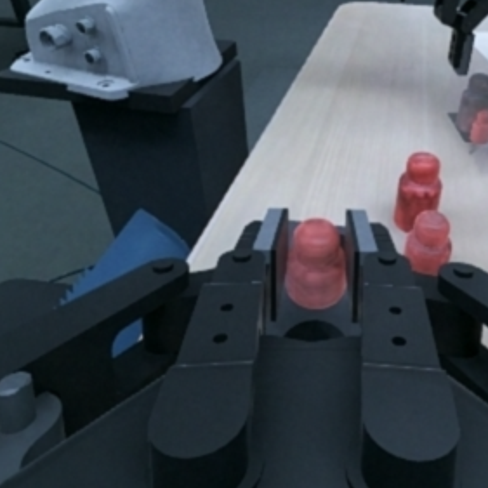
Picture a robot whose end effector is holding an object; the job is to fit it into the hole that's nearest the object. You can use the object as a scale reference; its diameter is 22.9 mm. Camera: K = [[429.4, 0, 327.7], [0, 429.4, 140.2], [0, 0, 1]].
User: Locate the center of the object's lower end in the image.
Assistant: (315, 283)
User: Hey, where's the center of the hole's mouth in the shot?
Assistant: (314, 352)
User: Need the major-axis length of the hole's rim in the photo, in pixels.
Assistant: 73
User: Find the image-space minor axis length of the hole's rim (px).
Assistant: 68
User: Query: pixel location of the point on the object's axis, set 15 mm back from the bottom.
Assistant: (316, 257)
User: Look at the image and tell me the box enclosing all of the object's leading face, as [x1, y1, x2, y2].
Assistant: [285, 259, 345, 310]
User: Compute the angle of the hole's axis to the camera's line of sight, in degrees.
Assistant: 32.3
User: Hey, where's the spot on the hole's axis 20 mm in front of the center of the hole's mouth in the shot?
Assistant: (314, 319)
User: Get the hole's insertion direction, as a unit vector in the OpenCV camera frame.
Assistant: [-0.02, 0.85, 0.52]
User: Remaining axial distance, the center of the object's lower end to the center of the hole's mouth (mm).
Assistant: 27.0 mm
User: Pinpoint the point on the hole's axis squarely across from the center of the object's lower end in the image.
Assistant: (314, 307)
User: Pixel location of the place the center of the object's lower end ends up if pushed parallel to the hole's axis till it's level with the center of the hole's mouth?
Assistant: (315, 327)
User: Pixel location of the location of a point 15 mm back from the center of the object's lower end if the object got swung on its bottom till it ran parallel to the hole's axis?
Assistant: (316, 255)
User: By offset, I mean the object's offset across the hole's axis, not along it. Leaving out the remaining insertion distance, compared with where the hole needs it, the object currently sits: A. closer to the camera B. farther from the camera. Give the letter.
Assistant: B
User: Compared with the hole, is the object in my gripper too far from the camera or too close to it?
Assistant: It's too far from the camera.
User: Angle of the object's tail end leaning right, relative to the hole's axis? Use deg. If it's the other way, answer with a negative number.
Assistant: 0.0
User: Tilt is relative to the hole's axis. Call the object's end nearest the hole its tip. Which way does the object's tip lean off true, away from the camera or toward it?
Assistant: Away
